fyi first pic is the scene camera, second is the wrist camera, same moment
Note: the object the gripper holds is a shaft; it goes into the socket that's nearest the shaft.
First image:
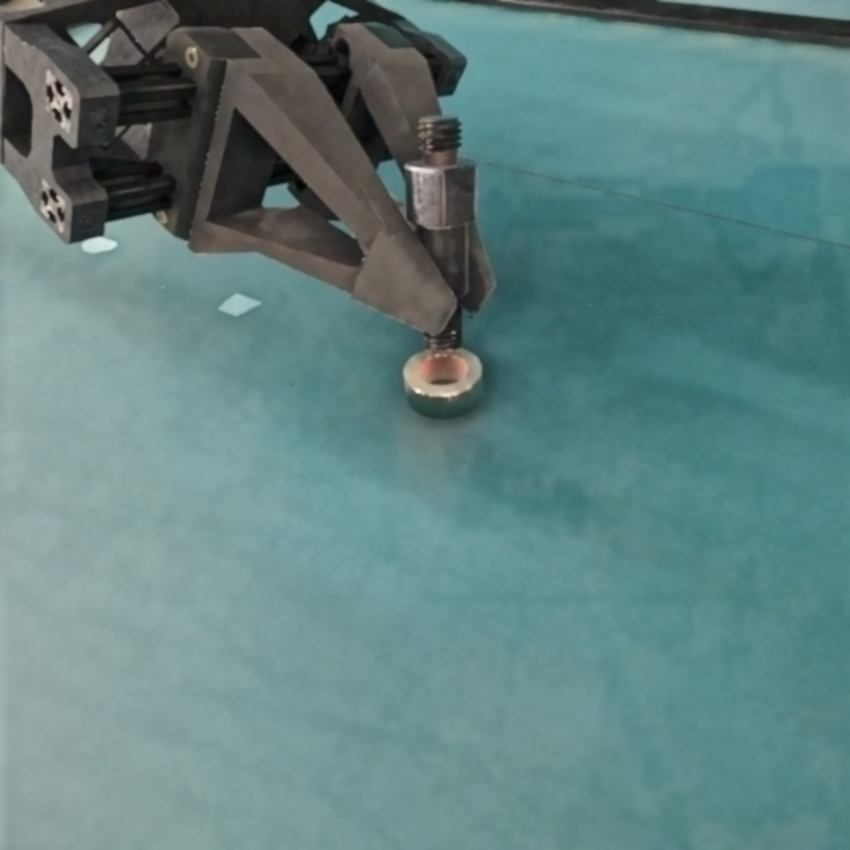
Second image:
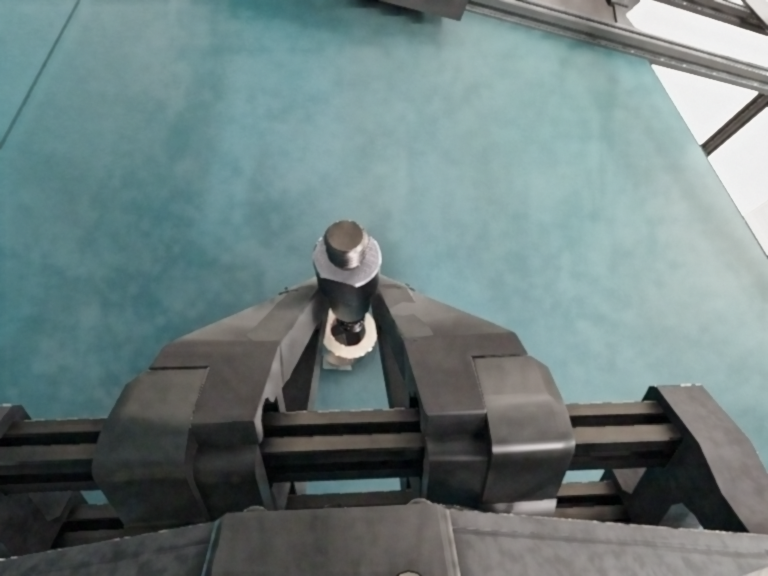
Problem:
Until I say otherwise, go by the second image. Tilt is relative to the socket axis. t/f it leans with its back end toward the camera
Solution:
true
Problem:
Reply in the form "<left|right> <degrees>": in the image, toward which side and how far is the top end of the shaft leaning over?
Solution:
left 9
